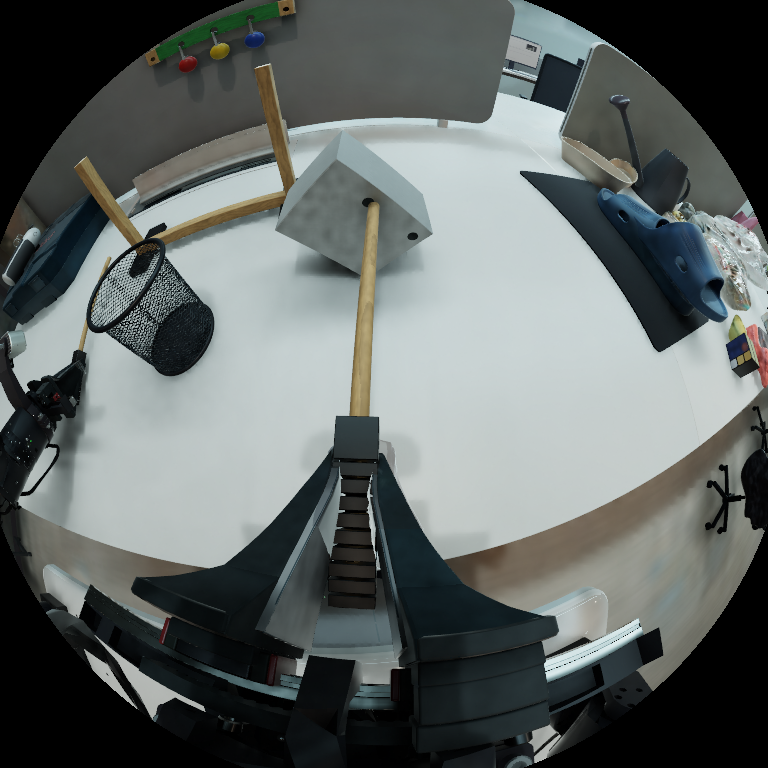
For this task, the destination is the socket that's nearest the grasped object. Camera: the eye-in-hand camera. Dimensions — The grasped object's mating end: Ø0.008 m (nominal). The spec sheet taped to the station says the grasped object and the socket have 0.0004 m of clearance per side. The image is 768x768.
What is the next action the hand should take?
Swing the grasped object's back end 4 deg to the right and 5 deg away from the viewer, pivoting on its leading end. Move the grasped object 4.0 mm to the left and 2.6 mm toward the viewer. Then slide it straight in.
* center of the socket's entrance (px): (368, 202)
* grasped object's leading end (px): (374, 205)
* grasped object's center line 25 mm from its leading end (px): (372, 223)
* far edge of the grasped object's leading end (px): (374, 210)
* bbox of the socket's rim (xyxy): [362, 197, 374, 207]
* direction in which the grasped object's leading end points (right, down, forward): [0.02, -0.91, 0.41]
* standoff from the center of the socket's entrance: 0.6 mm
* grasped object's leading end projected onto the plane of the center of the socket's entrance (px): (373, 205)
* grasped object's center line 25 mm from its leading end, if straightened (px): (374, 225)
